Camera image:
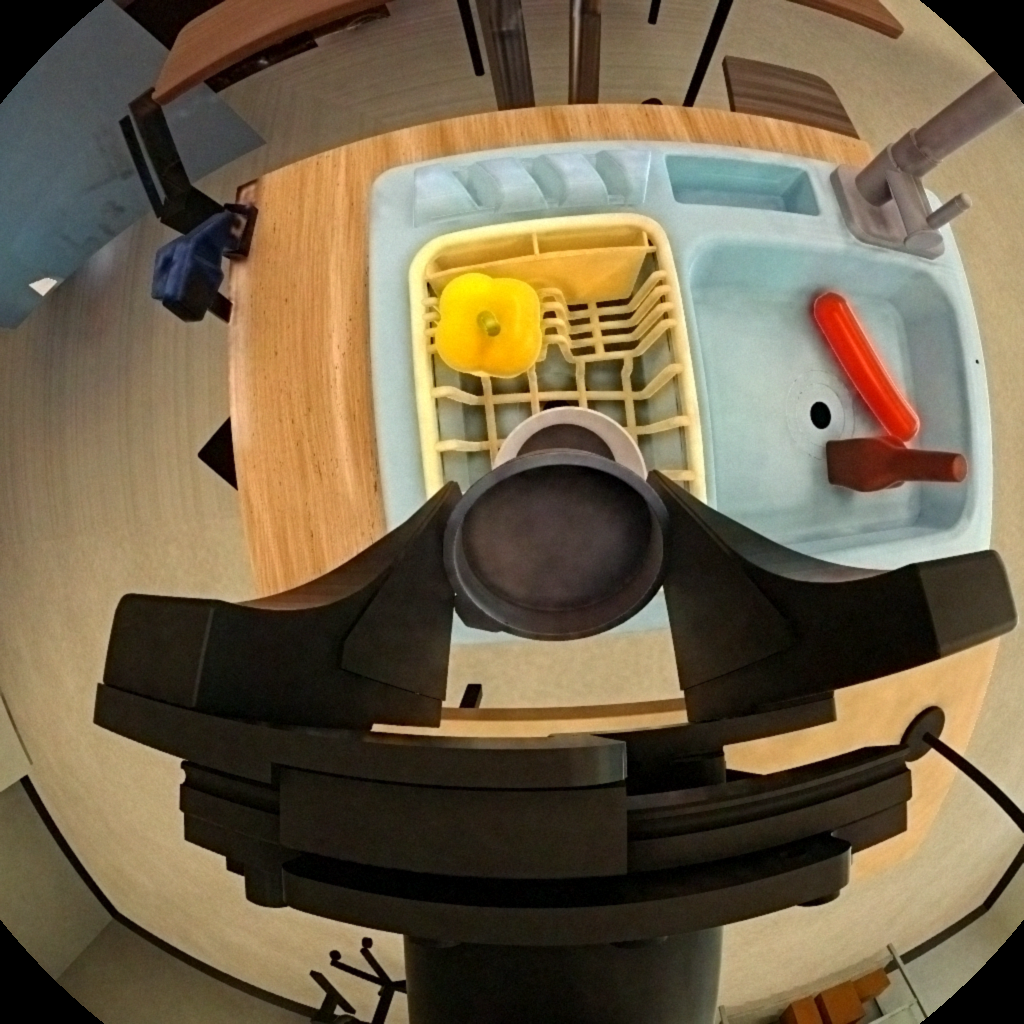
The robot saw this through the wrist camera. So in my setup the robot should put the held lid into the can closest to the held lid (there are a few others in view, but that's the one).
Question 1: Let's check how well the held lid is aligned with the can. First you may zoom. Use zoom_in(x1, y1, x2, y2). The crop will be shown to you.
zoom_in(340, 350, 730, 740)
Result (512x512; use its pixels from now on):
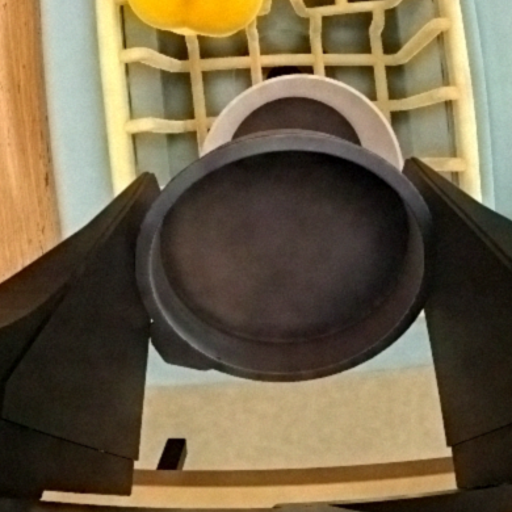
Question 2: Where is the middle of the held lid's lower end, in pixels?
(285, 247)
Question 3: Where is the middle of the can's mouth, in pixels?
(302, 177)
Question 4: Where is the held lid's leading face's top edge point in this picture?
(290, 128)
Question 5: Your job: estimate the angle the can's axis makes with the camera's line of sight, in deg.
4°
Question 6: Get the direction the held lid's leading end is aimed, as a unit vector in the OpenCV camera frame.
[0.04, -0.51, 0.86]
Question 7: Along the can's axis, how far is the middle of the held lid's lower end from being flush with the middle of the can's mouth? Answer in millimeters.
Can't tell exactly from nearly end-on: probably 38 to 57 mm. A look from the side would help.
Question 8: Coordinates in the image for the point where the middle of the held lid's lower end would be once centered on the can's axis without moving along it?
(309, 189)
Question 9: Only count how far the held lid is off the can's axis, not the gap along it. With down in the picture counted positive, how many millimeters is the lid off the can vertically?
13.4 mm
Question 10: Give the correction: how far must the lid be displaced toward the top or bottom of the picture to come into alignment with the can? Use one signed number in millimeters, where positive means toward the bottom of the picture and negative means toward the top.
-13.4 mm
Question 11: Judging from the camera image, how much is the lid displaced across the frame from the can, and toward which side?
5.3 mm toward the left
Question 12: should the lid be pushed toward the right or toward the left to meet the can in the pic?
toward the right
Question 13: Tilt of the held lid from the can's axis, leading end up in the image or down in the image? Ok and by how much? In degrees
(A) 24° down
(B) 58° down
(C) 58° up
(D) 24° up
D
